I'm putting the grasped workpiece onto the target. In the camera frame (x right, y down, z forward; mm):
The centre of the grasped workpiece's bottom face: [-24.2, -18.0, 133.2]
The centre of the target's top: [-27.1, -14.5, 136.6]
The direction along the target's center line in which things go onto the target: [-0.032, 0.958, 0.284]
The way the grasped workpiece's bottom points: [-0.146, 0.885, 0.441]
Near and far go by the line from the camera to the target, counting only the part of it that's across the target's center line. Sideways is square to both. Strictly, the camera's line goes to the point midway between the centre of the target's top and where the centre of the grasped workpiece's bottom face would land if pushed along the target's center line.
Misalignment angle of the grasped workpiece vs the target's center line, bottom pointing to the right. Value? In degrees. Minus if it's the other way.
-5
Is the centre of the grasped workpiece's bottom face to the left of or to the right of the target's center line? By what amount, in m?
right, 0.0023 m
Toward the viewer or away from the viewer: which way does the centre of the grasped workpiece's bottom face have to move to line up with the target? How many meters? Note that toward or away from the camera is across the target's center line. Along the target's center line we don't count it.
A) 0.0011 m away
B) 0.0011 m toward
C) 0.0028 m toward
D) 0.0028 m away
D
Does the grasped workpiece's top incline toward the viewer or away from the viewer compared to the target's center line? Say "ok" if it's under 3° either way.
toward
